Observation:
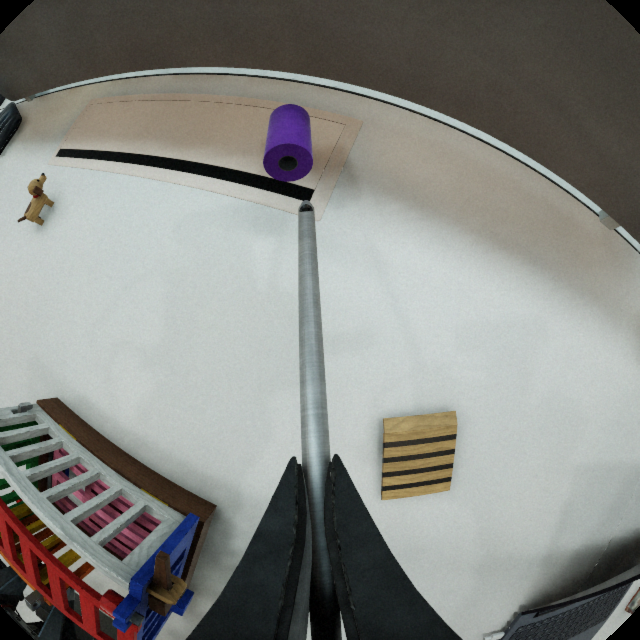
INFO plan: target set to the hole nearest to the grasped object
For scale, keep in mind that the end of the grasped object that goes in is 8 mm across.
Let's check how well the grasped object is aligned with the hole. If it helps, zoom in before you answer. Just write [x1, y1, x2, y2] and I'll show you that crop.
[230, 120, 360, 250]
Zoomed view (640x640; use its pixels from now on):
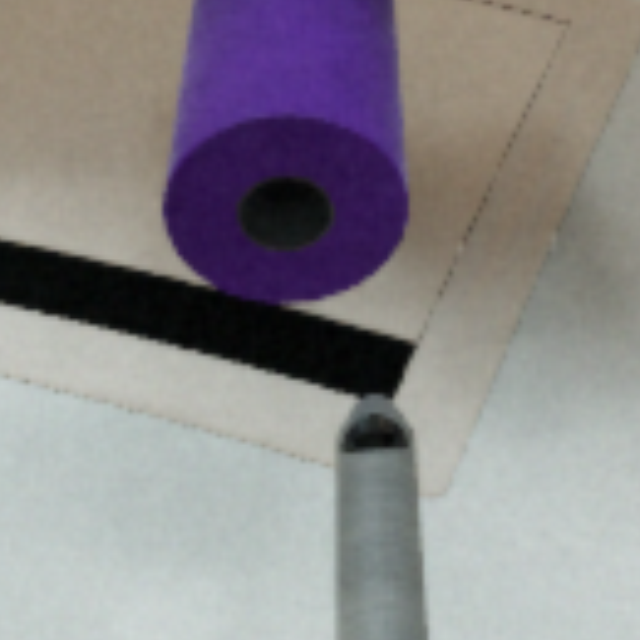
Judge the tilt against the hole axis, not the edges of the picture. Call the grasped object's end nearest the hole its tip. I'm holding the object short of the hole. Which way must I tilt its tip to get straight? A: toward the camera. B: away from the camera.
A
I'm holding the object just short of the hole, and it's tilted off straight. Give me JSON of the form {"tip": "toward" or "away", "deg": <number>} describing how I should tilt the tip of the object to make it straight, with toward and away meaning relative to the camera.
{"tip": "toward", "deg": 11}
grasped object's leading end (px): x=374, y=410
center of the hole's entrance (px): x=285, y=213
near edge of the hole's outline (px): x=284, y=178
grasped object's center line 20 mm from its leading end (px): x=378, y=524
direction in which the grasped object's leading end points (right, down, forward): [-0.05, -0.82, 0.57]
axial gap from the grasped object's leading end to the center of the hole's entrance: 35 mm
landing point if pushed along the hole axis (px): x=367, y=220
